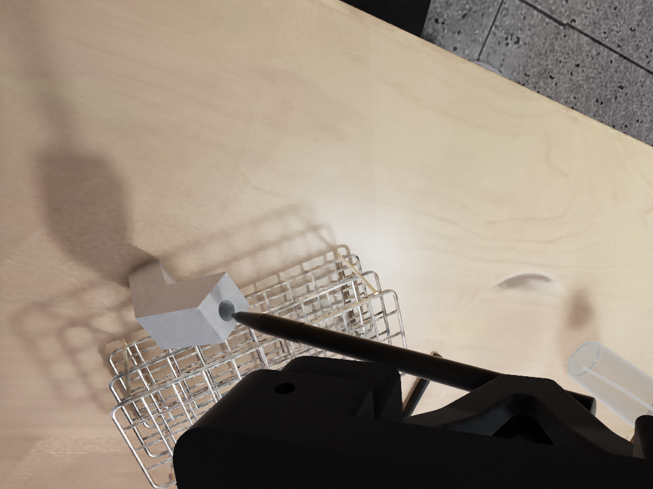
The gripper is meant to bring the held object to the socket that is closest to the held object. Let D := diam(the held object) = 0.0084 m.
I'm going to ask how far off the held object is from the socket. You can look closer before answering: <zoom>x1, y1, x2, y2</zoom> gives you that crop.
<zoom>200, 280, 300, 380</zoom>
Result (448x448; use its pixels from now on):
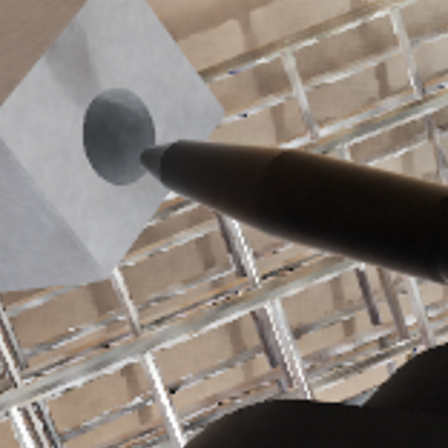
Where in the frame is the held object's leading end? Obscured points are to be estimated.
[146, 157]
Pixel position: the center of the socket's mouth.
[119, 136]
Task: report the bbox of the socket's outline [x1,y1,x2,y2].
[82, 87, 155, 185]
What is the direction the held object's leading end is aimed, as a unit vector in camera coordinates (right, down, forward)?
[-0.76, -0.09, 0.64]
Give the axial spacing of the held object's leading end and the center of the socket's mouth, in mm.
4 mm
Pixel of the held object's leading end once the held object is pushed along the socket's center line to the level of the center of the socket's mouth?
[116, 161]
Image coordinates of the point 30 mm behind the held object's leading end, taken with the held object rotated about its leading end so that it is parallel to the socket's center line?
[381, 120]
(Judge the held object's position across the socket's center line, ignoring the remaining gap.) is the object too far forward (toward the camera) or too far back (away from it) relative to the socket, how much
too far forward, 1 mm
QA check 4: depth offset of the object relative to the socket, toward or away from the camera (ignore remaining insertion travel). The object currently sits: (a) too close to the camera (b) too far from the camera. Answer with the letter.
a
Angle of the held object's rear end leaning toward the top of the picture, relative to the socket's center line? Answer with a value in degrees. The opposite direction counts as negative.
-16
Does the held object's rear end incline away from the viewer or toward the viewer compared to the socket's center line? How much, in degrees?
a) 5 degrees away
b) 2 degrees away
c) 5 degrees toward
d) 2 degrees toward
c
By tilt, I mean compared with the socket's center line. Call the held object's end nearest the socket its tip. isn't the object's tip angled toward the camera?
no
